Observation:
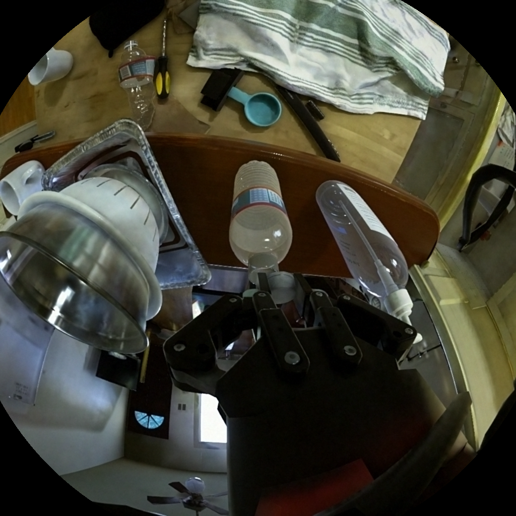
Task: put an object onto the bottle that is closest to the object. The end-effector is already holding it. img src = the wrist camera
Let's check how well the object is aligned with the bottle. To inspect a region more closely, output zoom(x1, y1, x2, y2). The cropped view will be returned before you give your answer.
zoom(230, 230, 330, 330)
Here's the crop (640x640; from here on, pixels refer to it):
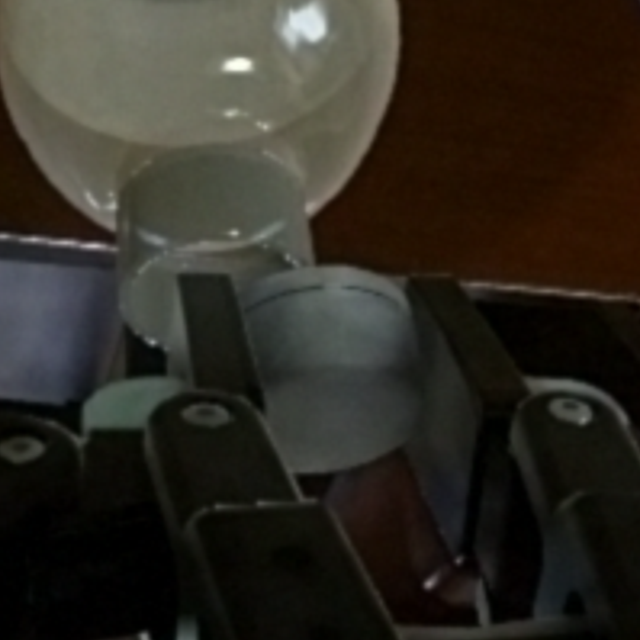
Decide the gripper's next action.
Move the object 11.8 mm to the left and 6.2 mm nearer to the camera. Then slide it straight on.
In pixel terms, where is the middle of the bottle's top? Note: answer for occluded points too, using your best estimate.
(217, 298)
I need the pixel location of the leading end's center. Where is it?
(311, 328)
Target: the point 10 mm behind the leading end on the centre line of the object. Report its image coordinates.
(321, 389)
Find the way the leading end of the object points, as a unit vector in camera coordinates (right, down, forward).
[-0.06, -0.71, 0.70]
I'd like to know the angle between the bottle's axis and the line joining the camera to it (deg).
52
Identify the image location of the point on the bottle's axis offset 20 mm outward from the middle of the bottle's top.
(227, 427)
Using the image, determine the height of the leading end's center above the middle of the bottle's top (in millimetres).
1.8
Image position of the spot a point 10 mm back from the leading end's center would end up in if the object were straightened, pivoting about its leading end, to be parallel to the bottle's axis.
(320, 390)
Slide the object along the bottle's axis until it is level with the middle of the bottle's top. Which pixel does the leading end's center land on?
(310, 317)
